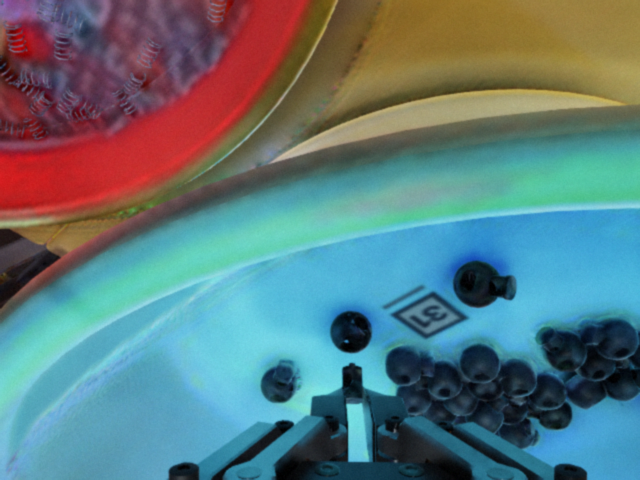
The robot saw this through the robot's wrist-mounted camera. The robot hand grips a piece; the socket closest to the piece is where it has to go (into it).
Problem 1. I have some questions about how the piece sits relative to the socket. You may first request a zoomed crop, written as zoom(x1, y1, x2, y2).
zoom(300, 310, 400, 410)
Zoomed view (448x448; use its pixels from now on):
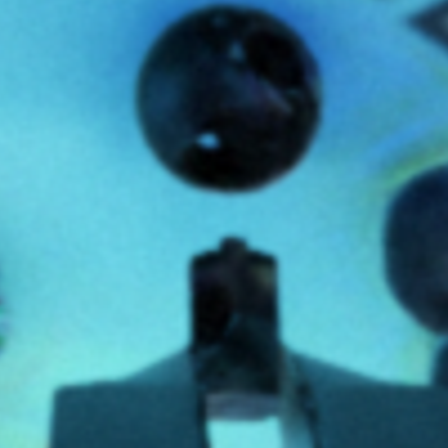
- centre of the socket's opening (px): [229, 160]
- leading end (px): [232, 241]
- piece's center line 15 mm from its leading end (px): [237, 403]
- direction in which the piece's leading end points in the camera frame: [0.00, -0.84, 0.54]
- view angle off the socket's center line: 56°
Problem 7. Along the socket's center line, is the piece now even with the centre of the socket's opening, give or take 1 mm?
no
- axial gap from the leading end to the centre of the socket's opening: 7.7 mm
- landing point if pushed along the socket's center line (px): [231, 170]
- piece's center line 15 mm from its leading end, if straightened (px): [234, 389]
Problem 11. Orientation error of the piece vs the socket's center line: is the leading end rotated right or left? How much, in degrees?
left, 1°
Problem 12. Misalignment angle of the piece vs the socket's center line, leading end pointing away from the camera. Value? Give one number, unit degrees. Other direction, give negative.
-12
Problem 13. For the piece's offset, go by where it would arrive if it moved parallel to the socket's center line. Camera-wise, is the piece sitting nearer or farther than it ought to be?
farther
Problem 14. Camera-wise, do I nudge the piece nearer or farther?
nearer
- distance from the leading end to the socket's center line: 1.6 mm
